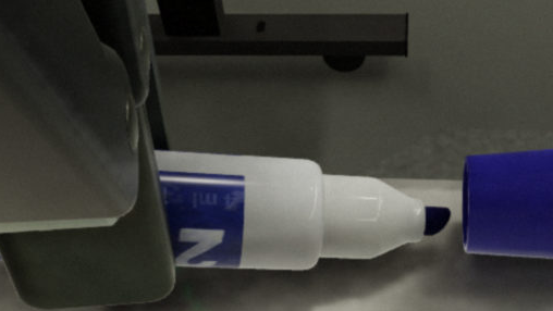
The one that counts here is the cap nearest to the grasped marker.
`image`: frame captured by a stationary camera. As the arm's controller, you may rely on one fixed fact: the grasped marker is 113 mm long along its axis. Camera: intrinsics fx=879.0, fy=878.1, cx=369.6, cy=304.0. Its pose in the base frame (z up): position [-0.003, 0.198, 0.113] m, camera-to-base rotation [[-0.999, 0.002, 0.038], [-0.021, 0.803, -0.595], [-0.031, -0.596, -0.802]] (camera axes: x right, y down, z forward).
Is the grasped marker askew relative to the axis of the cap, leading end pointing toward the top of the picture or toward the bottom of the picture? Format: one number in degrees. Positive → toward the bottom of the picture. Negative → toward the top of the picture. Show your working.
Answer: Leading end at (449, 216)
30 mm back along its center line: (264, 207)
If it were straight, that would be at (265, 217)
The difference has a component of 10.2 px toward the top of the picture
At about 6.3 px/mm, that's 10.2 / 6.3 = 1.6 mm
Its rear end leans asin(1.6 / 30) = 3° that way, so its leading end points toward the bottom of the picture
Answer: 3

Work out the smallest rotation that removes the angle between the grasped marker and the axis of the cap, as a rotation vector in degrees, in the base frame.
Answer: [0, 13, -8]

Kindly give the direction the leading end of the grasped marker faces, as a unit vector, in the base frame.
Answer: [-0.97, -0.13, -0.22]

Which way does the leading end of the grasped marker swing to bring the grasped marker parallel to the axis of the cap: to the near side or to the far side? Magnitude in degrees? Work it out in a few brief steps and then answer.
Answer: If it were straight, the grasped marker would be seen about 87° from end-on
It's seen about 72° from end-on
Its rear end leans 87 - 72 = 15° to the near side, so its leading end points to the far side
Answer: 15 deg to the near side

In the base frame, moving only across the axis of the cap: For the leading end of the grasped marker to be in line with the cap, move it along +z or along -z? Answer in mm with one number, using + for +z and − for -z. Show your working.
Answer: Move toward the bottom of the picture ≈ -1.9 mm, along [0.00, 0.74, -0.68]
Move to the far side ≈ -2.1 mm, along [0.00, -0.68, -0.74]
z: -1.9 × -0.68 + -2.1 × -0.74 = 2.8 mm
Answer: 2.8
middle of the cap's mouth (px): (465, 204)
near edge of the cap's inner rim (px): (468, 204)
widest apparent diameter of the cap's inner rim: 84 px
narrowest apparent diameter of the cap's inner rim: 6 px
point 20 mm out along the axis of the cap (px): (340, 205)
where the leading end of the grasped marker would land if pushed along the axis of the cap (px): (464, 216)
